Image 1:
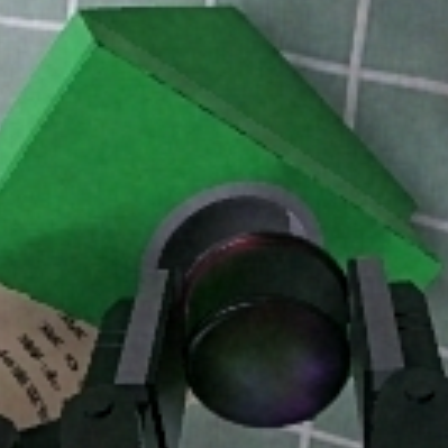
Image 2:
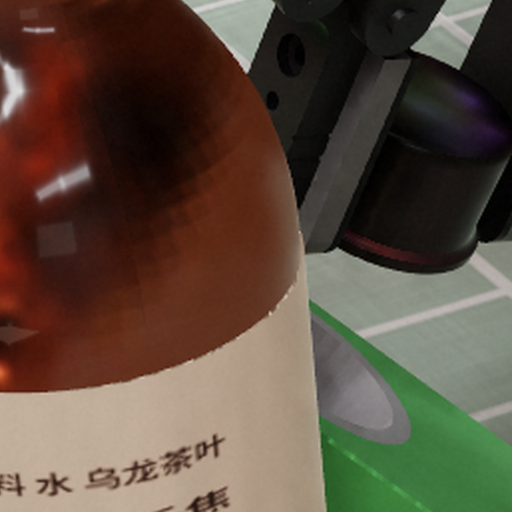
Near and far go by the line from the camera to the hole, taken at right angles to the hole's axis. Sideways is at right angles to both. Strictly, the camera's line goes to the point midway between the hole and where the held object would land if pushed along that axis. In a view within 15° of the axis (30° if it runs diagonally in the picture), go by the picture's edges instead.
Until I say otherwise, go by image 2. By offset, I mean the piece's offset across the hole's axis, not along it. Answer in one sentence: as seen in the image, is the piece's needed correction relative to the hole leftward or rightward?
Its needed correction is rightward.
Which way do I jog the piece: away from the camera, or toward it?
toward
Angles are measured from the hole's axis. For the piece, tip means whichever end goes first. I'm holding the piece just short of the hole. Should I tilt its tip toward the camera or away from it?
Toward the camera.
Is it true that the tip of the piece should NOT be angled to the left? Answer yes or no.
no
